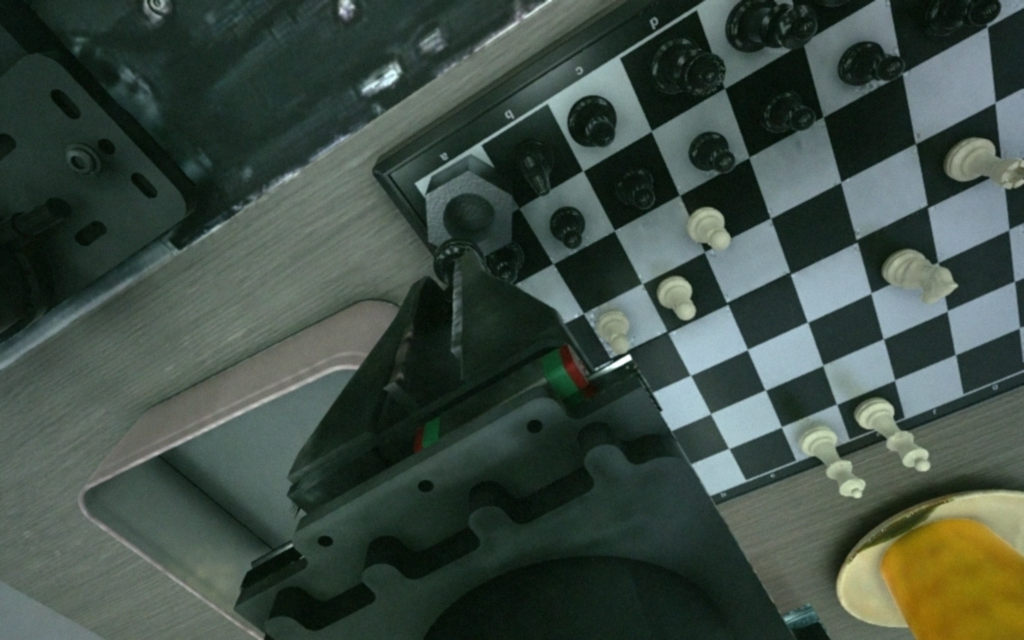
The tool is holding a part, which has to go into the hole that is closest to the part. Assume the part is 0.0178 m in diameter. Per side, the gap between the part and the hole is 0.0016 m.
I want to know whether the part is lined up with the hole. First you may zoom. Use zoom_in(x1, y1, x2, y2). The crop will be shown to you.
zoom_in(410, 150, 560, 300)
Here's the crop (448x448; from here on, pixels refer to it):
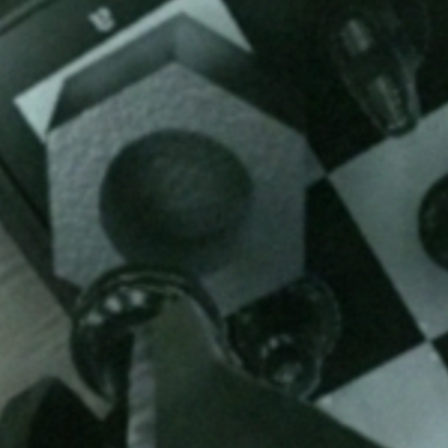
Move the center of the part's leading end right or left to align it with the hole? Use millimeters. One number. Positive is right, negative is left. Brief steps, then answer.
Leading end at (148, 324), hole at (177, 206)
Gap along the axis ≈ 34.4 mm
Pushed straight in, it lands at (161, 217)
Its miss has a component of 14.5 px left
Scale that way ≈ 7.57 px/mm
Offset = 14.5 / 7.57 = 1.9 mm
Answer: 1.9
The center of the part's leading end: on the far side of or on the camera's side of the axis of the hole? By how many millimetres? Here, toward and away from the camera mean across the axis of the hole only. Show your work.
Leading end at (148, 324), hole at (177, 206)
Gap along the axis ≈ 34.4 mm
Pushed straight in, it lands at (161, 217)
Its miss has a component of 13.1 px away from the camera
Scale that way ≈ 7.16 px/mm
Offset = 13.1 / 7.16 = 1.8 mm
Answer: Far side, 1.8 mm
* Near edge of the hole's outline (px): (187, 129)
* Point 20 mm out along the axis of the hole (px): (171, 263)
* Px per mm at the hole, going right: 7.6
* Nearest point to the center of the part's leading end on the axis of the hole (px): (166, 311)
